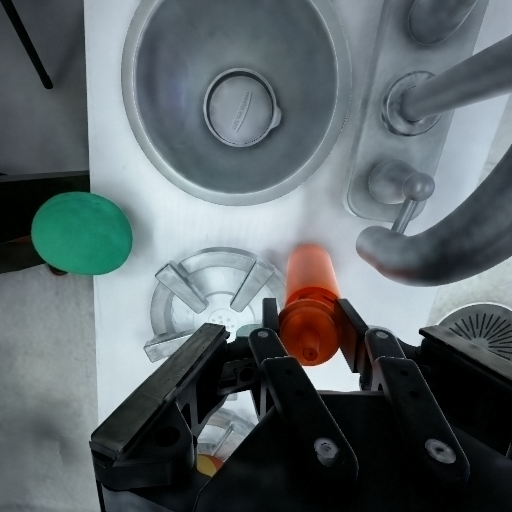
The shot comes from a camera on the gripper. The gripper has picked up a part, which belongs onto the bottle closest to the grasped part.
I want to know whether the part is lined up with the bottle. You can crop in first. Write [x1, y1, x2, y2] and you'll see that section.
[200, 260, 340, 400]
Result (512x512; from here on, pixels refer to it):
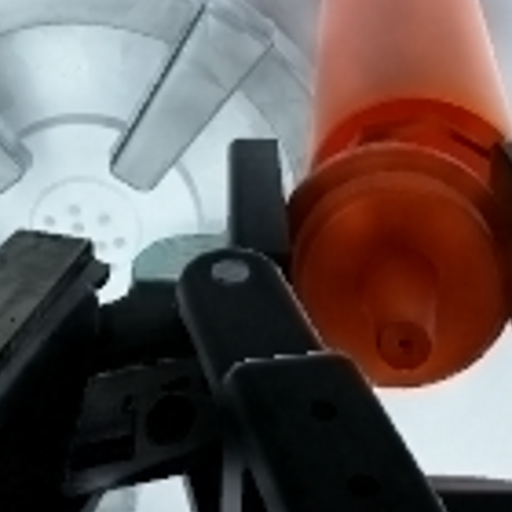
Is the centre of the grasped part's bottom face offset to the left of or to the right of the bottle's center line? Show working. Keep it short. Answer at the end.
Leading end at [391, 259], bottle at [417, 206]
Gap along the axis ≈ 14.5 mm
Pushed straight on, it lands at [383, 210]
Its miss has a component of 34.0 px left
Scale that way ≈ 6.39 px/mm
Offset = 34.0 / 6.39 = 5.3 mm
So: left
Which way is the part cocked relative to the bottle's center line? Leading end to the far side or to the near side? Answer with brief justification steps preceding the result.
If it were straight, the part would be seen about 32° from end-on
It's seen about 19° from end-on
Its tail end leans 32 - 19 = 13° to the near side, so its leading end points to the far side
So: far side
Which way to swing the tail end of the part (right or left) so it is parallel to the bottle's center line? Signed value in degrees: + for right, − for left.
-3
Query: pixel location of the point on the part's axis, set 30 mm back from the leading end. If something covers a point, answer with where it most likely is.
[418, 340]
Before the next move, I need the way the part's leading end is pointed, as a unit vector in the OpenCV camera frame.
[0.07, -0.07, 1.00]
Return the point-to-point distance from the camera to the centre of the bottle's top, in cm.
17.8 cm
